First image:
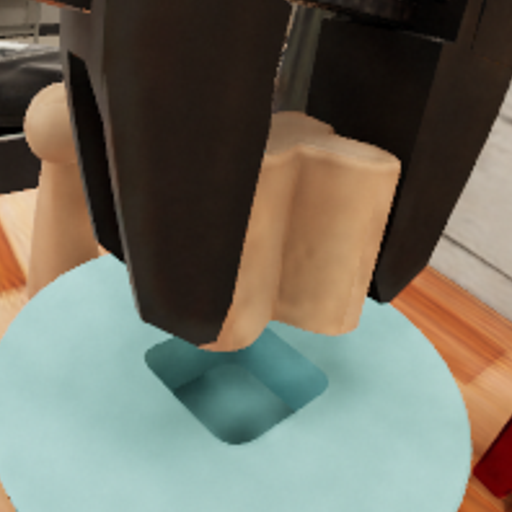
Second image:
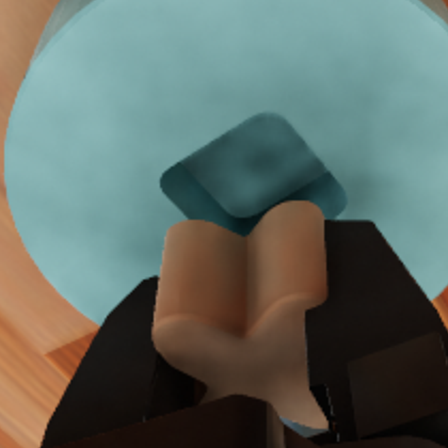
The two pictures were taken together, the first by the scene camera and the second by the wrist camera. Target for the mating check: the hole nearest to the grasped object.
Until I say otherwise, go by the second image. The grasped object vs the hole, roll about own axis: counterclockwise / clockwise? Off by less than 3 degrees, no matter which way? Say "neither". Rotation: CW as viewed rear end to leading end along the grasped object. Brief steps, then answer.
Across its leading end, its midline runs from [181, 290] to [334, 260]
Matched to the hole, that would run from [195, 312] to [322, 236]
So it's rolled about 23° clockwise
Final answer: clockwise
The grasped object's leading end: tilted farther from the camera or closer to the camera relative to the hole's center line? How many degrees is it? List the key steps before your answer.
If it were straight, the grasped object would be seen about 40° from end-on
It's seen about 36° from end-on
Its rear end leans 40 - 36 = 4° closer to the camera, so its leading end points farther from the camera
Final answer: 4 degrees farther
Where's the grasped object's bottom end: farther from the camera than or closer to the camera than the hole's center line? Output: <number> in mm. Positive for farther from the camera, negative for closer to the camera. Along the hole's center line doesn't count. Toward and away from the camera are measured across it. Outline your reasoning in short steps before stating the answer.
The second image: leading end at [257, 275], hole at [255, 192]
The first image: leading end at [253, 291], hole at [237, 369]
Let g be the gap along the axis, d the offset away from the second image's camera, and s the offset to the right in the second image
s ≈ -0.5 mm
In the second image it looks 13.6 mm out along the axis: 0.57 g + 0.82 d = 13.6
In the first image it looks 12.1 mm out along the axis: 0.71 g - 0.68 d + 0.19 s = 12.1
Solving: g = 19.8 mm, d = 2.8 mm
Final answer: 2.8
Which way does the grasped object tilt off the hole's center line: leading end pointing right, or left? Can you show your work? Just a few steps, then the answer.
Leading end at [257, 275]
20 mm back along its center line: [258, 355]
If it were straight, that would be at [263, 363]
The difference has a component of 3.8 px left
At about 6.86 px/mm, that's 3.8 / 6.86 = 0.6 mm
Its rear end leans asin(0.6 / 20) = 2° that way, so its leading end points right
Final answer: right
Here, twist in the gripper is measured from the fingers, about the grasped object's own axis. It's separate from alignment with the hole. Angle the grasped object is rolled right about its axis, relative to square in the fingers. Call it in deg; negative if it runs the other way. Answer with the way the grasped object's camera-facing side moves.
10
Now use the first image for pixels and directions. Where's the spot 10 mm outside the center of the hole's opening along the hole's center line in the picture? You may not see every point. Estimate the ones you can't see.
[244, 328]
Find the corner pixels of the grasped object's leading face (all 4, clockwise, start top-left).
[154, 255], [294, 247], [368, 331], [193, 357]
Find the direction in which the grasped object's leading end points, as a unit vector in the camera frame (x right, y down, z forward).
[-0.21, 0.85, 0.49]
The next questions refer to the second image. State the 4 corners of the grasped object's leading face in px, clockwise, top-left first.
[159, 225], [319, 193], [349, 321], [202, 349]
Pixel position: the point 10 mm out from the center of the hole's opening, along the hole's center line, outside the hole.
[257, 226]
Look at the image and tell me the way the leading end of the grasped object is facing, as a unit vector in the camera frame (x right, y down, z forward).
[-0.07, -0.43, 0.90]
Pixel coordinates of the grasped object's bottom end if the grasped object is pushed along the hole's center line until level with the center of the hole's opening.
[253, 205]
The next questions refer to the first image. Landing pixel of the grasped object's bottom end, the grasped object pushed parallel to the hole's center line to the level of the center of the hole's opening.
[237, 380]
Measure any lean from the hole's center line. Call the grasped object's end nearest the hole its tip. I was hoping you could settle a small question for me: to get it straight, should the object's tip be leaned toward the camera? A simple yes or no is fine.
No
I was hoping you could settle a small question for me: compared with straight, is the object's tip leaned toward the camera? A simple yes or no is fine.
Yes
